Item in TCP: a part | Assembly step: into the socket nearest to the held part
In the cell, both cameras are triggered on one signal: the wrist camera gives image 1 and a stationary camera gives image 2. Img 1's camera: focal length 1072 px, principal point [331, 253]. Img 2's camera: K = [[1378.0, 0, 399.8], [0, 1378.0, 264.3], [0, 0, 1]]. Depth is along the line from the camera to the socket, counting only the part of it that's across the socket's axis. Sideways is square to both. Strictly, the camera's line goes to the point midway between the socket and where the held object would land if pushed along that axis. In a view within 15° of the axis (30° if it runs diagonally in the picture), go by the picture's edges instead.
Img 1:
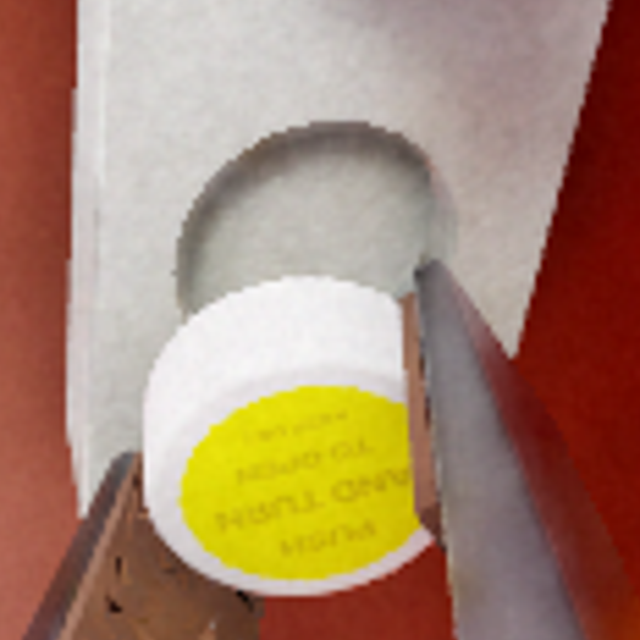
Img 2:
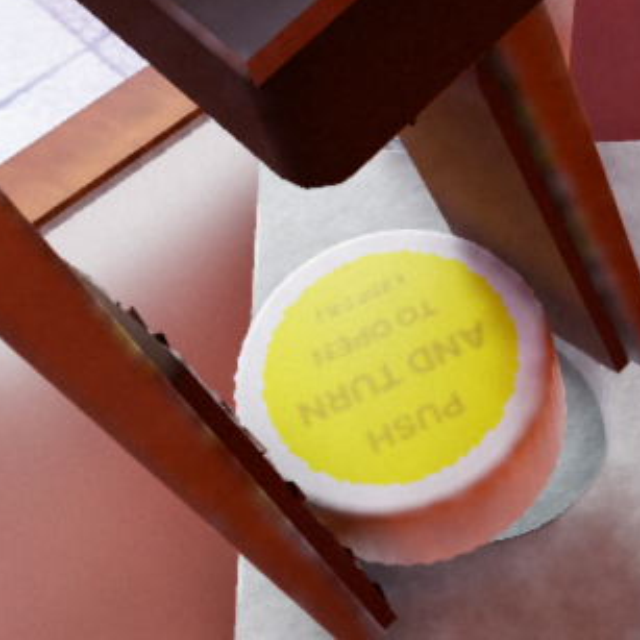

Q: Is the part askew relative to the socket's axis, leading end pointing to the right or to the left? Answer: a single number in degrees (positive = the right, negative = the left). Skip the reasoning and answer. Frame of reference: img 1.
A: +10
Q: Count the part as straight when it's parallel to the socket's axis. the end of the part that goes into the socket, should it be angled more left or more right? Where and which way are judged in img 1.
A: left
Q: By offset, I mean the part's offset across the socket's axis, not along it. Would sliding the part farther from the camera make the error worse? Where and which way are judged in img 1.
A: Yes
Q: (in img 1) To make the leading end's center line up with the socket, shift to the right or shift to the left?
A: Right
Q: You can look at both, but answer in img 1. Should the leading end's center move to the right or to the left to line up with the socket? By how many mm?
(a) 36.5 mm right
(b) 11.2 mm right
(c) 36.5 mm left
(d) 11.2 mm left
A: b
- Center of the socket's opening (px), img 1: [320, 258]
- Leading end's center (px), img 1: [298, 403]
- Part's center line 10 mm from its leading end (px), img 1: [307, 458]
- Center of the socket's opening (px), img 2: [465, 406]
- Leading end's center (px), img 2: [413, 417]
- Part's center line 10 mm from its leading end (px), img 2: [397, 382]
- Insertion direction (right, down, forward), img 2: [0.04, 0.56, 0.82]
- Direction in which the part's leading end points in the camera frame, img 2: [0.20, 0.51, 0.84]
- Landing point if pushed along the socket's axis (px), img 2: [418, 479]
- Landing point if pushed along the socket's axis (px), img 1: [264, 327]
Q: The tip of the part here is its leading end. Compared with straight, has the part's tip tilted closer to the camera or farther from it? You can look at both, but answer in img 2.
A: Farther from the camera.
